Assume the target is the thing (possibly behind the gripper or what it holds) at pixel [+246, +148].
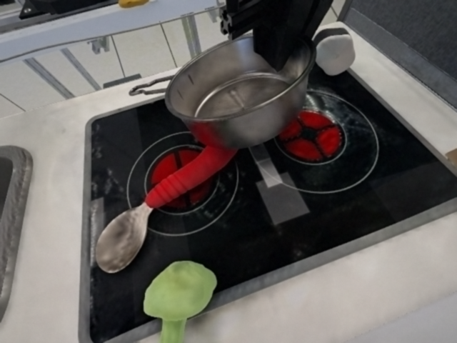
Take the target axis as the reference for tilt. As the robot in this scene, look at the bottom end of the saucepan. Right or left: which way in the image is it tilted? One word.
right

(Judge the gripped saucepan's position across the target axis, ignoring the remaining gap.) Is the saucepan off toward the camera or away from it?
away

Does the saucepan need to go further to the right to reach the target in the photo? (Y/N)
Y

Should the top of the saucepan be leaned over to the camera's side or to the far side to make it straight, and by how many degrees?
To the camera's side, 8 degrees.

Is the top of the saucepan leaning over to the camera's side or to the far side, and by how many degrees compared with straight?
To the far side, 8 degrees.
